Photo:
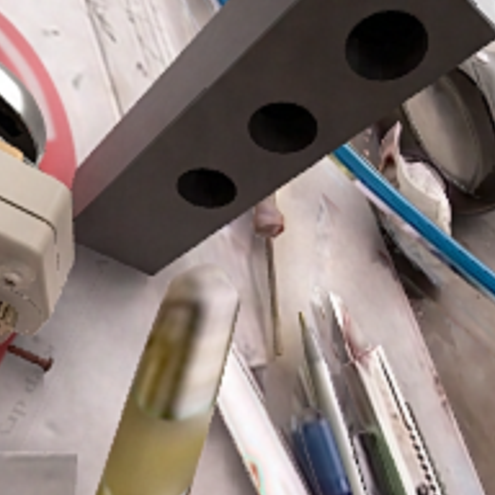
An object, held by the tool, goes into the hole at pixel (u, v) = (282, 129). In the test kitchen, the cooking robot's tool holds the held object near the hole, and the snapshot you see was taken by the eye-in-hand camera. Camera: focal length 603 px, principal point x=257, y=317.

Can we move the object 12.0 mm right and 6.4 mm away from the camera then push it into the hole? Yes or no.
No. Tilt the object's rear end 9 degrees right, pivoting on its leading end. Then make that move, and slide it straight in.
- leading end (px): x=211, y=271
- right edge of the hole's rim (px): x=317, y=132
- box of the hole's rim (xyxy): [248, 102, 317, 153]
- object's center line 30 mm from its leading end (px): x=165, y=422
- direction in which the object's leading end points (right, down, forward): [0.22, -0.87, 0.44]
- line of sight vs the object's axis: 61 degrees
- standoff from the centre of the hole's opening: 43.9 mm
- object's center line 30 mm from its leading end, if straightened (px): x=192, y=425
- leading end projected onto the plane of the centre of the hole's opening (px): x=232, y=102
